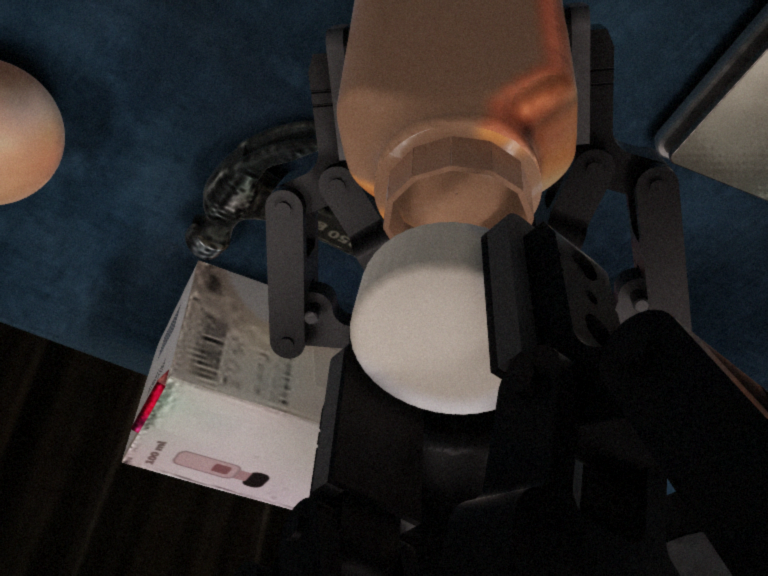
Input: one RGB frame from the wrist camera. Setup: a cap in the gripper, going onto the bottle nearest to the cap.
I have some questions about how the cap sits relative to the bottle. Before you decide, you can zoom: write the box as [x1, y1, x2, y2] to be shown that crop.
[260, 40, 640, 420]
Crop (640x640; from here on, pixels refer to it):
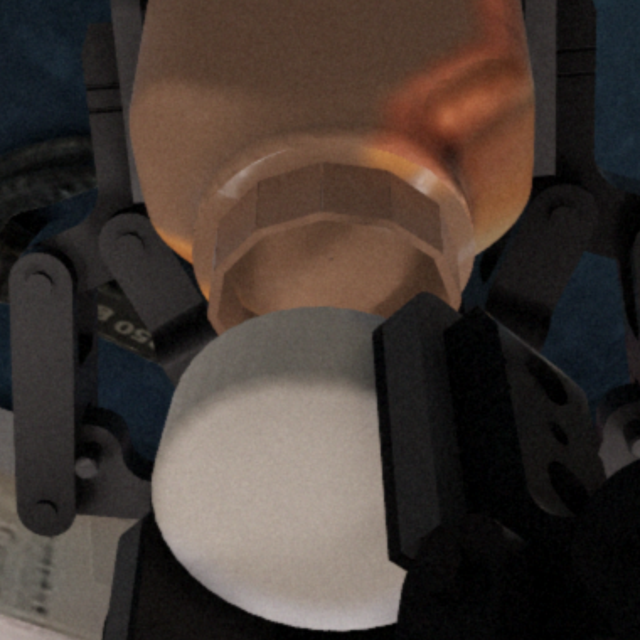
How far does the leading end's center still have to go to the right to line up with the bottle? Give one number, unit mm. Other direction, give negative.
1
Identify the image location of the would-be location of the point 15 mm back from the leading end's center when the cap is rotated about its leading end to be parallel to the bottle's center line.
(327, 532)
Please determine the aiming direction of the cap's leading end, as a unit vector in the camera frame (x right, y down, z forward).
[0.15, -0.61, 0.77]
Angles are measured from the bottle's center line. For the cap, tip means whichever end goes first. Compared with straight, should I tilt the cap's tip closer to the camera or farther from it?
Closer to the camera.
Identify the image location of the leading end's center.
(328, 437)
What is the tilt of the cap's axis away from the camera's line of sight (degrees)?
39°
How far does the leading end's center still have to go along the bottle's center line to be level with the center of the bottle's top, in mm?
24 mm
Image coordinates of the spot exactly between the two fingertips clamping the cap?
(319, 485)
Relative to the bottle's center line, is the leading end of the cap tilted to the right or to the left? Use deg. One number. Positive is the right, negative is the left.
4
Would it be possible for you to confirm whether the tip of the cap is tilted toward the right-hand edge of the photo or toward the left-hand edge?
It is tilted toward the right-hand edge.
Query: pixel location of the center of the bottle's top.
(332, 309)
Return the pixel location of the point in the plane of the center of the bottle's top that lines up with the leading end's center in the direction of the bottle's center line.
(328, 306)
